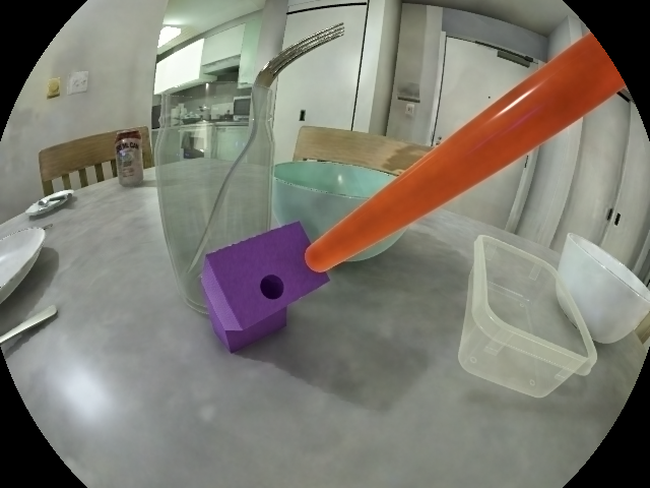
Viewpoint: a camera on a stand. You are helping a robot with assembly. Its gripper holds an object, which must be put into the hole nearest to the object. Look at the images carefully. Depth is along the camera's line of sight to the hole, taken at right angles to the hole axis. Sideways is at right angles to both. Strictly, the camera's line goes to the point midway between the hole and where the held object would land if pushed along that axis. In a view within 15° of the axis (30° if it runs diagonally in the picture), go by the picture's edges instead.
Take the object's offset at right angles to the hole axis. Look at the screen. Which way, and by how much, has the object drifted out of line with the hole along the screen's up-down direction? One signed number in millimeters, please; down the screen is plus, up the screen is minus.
-0.7 mm

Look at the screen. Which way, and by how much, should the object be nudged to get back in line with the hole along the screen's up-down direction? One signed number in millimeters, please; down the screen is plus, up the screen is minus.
+0.7 mm

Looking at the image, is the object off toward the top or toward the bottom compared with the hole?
It's off toward the top of the image.

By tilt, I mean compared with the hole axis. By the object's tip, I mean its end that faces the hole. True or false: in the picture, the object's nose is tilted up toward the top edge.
False

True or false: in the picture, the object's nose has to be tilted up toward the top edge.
True

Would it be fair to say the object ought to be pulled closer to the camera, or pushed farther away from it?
pulled

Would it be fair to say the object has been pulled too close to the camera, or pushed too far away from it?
pushed

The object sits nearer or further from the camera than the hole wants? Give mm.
Further, 6.4 mm.
